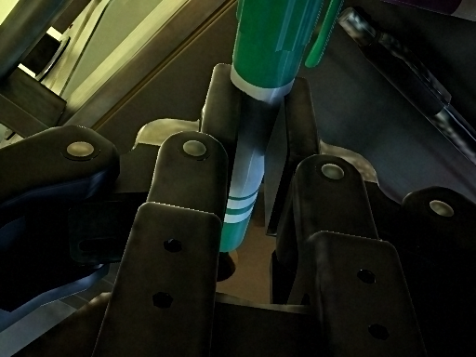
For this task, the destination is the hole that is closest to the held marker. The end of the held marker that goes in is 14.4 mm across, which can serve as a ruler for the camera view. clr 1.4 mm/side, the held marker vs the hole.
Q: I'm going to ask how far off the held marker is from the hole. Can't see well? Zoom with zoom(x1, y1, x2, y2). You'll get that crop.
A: zoom(140, 160, 330, 350)
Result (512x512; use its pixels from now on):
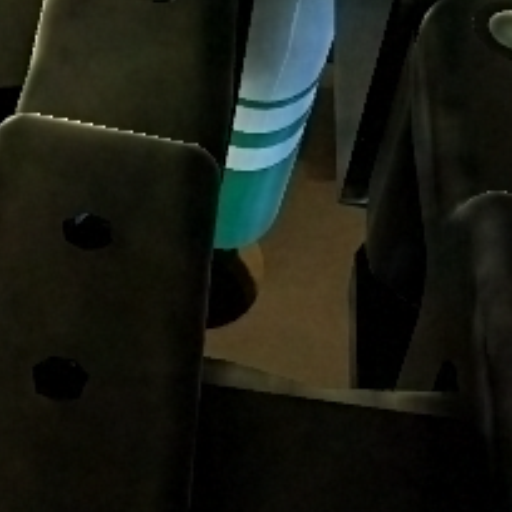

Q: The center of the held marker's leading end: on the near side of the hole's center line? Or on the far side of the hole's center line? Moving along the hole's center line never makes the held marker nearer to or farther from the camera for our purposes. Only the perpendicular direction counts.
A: far side

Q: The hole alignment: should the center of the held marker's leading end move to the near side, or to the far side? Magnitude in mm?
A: 4.5 mm to the near side

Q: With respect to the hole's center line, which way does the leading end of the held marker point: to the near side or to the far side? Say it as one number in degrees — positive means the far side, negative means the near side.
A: -3.7

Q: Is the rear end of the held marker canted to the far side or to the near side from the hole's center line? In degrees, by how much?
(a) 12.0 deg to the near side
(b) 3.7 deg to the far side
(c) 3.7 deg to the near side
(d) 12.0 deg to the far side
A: b

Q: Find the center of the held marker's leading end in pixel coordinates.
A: (222, 197)

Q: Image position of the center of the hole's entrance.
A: (200, 267)

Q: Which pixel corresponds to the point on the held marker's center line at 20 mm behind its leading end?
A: (241, 123)

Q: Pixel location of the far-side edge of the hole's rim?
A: (217, 209)

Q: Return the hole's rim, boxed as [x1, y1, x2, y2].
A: [136, 207, 263, 329]

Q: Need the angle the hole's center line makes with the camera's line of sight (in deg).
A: 20.1

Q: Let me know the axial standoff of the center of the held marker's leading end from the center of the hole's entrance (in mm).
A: 14.5

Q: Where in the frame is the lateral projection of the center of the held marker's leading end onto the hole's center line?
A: (211, 228)

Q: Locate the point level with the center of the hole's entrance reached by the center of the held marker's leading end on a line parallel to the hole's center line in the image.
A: (210, 237)
